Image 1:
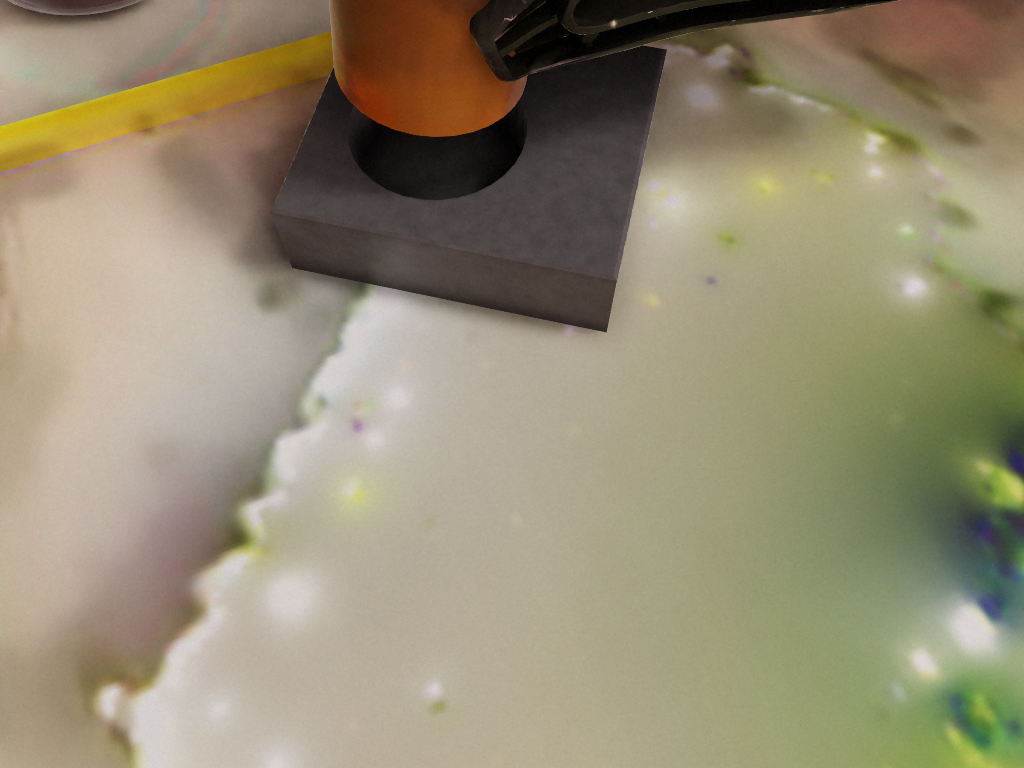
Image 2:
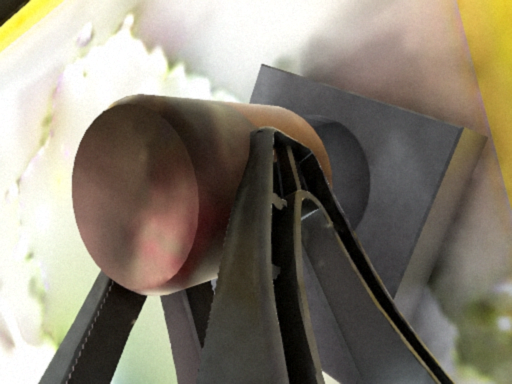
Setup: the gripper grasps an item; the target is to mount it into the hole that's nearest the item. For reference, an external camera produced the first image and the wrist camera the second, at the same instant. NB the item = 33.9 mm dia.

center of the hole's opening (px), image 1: (437, 127)
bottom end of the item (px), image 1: (431, 64)
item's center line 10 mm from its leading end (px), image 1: (433, 17)
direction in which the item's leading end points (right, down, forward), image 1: [-0.11, 0.48, 0.87]
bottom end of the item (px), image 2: (264, 181)
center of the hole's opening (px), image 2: (305, 184)
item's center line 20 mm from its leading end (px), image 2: (206, 188)
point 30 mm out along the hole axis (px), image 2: (227, 178)
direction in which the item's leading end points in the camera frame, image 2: [0.58, -0.08, 0.81]
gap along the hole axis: 17 mm
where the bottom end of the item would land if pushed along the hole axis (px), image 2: (304, 184)
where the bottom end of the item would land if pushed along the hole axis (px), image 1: (438, 129)
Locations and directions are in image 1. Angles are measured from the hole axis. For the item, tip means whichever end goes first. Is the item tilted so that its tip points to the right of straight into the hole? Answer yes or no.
no
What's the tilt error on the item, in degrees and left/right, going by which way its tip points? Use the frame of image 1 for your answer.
6° left
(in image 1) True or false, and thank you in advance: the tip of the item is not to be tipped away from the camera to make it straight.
False
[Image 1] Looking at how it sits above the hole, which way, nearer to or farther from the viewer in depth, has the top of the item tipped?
Away from the viewer
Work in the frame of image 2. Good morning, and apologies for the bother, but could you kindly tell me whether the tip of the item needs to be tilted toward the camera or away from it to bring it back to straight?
Toward
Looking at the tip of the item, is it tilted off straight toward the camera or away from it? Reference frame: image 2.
Away
